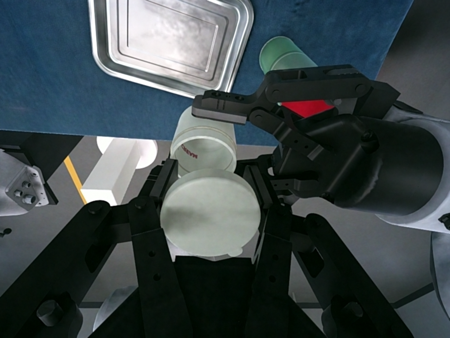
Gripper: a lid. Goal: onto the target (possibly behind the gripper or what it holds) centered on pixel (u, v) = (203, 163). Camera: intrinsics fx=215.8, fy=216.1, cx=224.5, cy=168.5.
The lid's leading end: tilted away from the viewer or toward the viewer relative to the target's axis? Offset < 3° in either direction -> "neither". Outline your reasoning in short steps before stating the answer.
If it were straight, the lid would be seen about 53° from end-on
It's seen about 38° from end-on
Its back end leans 53 - 38 = 15° toward the viewer, so its leading end points away from the viewer
=> Away
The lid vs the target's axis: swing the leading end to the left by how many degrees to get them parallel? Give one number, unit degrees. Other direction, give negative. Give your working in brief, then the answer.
Leading end at (211, 209)
10 mm back along its center line: (211, 221)
If it were straight, that would be at (210, 224)
The difference has a component of 0.5 px to the right
At about 1.88 px/mm, that's 0.5 / 1.88 = 0.3 mm
Its back end leans asin(0.3 / 10) = 2° that way, so its leading end points to the left
=> -2
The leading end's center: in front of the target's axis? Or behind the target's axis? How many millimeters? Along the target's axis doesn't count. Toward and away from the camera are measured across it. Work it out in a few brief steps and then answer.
Leading end at (211, 209), target at (203, 163)
Gap along the axis ≈ 36.2 mm
Pushed straight on, it lands at (212, 167)
Its miss has a component of 2.8 px away from the viewer
Scale that way ≈ 1.09 px/mm
Offset = 2.8 / 1.09 = 2.6 mm
=> 2.6 mm behind
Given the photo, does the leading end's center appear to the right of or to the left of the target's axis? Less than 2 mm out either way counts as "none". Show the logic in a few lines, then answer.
Leading end at (211, 209), target at (203, 163)
Gap along the axis ≈ 36.2 mm
Pushed straight on, it lands at (212, 167)
Its miss has a component of 9.2 px to the right
Scale that way ≈ 1.46 px/mm
Offset = 9.2 / 1.46 = 6.3 mm
=> Right
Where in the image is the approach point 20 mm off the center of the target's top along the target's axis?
(201, 185)
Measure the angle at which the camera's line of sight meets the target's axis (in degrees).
41
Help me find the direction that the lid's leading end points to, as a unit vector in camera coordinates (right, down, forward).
[-0.07, -0.46, 0.89]
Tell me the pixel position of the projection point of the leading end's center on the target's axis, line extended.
(200, 206)
